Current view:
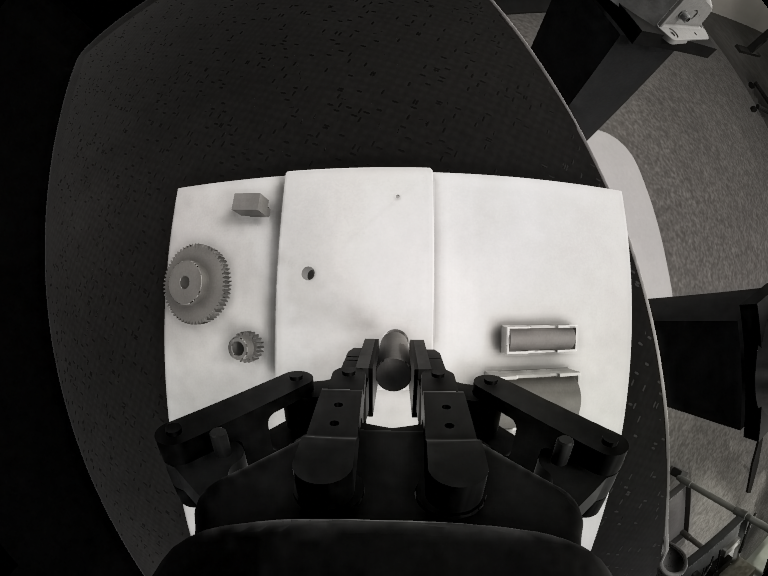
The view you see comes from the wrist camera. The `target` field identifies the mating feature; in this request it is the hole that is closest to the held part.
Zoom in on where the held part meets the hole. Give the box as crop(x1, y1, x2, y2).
crop(350, 300, 450, 400)
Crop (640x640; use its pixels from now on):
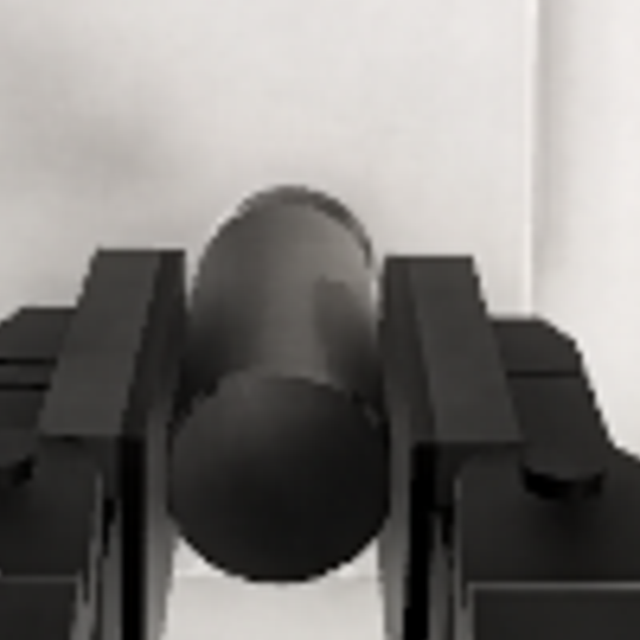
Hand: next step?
Tilt the held part's back end 10° up in the image, pivoting on its leading end. Then push it straight in.
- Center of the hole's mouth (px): x=288, y=271
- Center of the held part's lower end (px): x=283, y=288
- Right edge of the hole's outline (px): x=373, y=271
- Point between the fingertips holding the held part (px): x=279, y=407
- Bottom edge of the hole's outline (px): x=288, y=355
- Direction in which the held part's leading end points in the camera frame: [0.04, -0.09, 0.99]
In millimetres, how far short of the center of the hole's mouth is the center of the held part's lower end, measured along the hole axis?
Unclear from nearly end-on: roughly 16 to 38 mm. A side view would settle it.
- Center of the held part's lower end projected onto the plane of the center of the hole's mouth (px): x=288, y=269
